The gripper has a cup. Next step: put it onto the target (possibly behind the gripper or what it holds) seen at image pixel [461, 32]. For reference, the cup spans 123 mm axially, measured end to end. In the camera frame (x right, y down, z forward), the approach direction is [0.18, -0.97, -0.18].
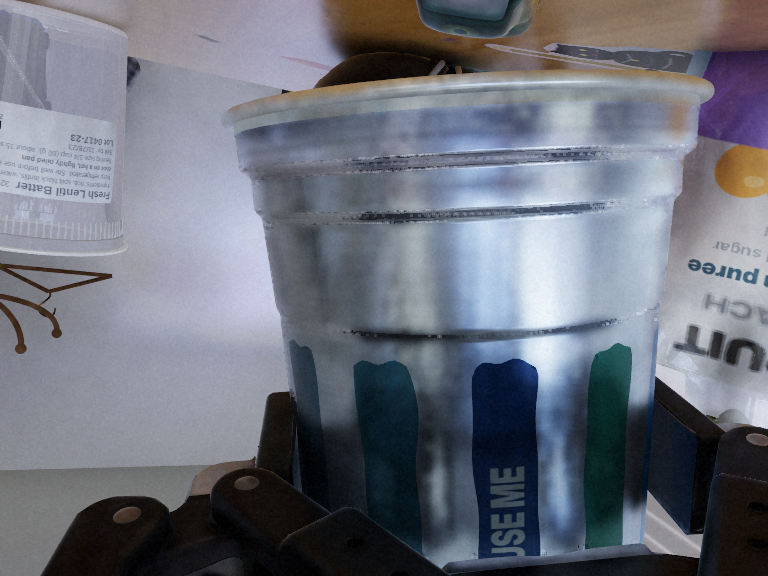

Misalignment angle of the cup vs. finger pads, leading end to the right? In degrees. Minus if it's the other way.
0
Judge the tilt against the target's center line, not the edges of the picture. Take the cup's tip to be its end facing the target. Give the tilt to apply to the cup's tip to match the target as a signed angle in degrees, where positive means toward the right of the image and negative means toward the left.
+13°
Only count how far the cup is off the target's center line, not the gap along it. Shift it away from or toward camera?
Away
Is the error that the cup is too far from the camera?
No
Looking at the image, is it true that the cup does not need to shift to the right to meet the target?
Yes
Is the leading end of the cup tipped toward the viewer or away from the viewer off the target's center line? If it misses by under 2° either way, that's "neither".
neither
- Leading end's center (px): (457, 106)
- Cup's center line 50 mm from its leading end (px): (464, 341)
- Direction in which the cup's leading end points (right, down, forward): [-0.05, -0.99, -0.15]
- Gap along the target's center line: 14.9 mm
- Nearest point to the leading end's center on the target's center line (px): (447, 105)
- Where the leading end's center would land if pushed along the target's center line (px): (472, 32)
